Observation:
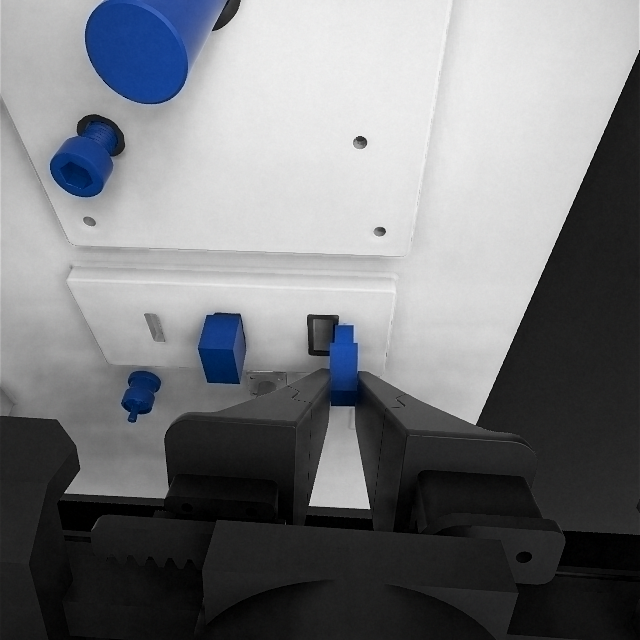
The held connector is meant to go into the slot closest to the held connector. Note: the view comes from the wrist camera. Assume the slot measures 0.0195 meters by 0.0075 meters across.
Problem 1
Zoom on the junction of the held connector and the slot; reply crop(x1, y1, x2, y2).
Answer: crop(300, 300, 430, 430)
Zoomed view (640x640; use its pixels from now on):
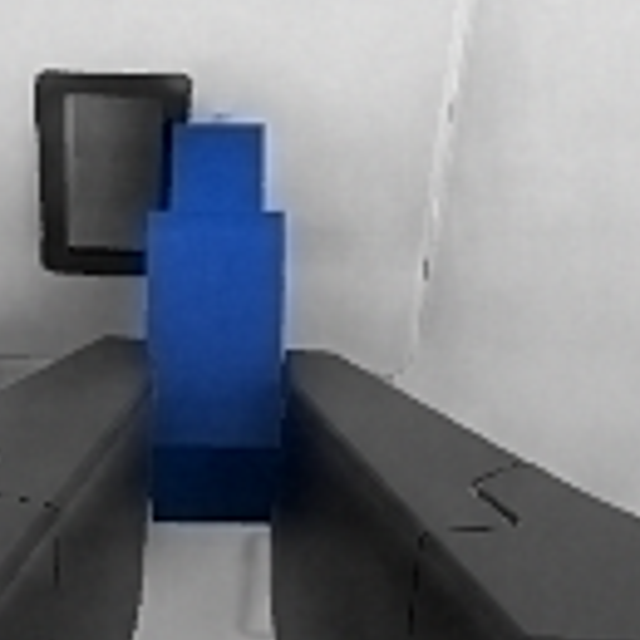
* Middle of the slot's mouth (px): [112, 179]
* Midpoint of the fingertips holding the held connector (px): [228, 389]
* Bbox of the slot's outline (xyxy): [63, 93, 163, 259]
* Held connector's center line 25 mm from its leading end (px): [214, 476]
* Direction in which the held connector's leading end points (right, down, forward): [0.05, -0.73, 0.68]
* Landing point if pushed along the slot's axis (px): [222, 181]
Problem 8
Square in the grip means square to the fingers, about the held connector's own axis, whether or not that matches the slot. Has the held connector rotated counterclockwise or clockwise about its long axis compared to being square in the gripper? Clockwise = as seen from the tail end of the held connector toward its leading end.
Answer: Counterclockwise
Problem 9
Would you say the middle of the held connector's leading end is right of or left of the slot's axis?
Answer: Right
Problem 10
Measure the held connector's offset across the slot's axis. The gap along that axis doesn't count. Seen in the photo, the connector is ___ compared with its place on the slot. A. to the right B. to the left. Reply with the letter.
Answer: A
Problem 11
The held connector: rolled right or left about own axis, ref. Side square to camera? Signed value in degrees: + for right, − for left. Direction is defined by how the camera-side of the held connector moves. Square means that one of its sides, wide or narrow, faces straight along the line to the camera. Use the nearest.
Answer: -2
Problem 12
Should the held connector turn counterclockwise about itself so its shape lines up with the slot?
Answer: No
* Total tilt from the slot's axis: 1°
